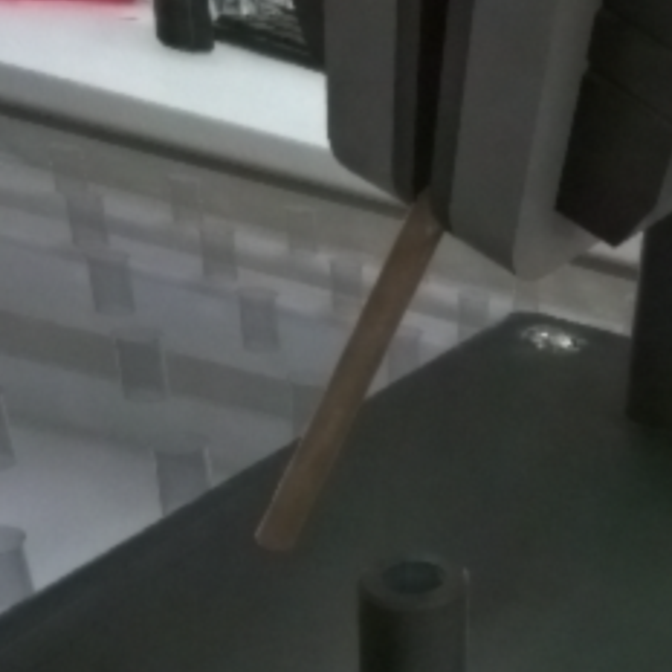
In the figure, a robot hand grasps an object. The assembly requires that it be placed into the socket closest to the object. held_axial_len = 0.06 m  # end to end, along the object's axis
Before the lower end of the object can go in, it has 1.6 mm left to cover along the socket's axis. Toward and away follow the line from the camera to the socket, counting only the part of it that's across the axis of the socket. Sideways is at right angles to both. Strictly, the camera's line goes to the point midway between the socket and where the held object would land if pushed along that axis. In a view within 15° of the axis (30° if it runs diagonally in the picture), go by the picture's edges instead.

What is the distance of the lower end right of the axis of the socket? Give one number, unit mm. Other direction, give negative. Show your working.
Lower end at [273, 543], socket at [414, 577]
Gap along the axis ≈ 1.6 mm
Pushed straight in, it lands at [274, 560]
Its miss has a component of 138.8 px left
Scale that way ≈ 14.99 px/mm
Offset = 138.8 / 14.99 = 9.3 mm
=> -9.3
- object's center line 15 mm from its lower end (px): [353, 375]
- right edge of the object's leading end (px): [291, 547]
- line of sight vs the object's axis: 61°
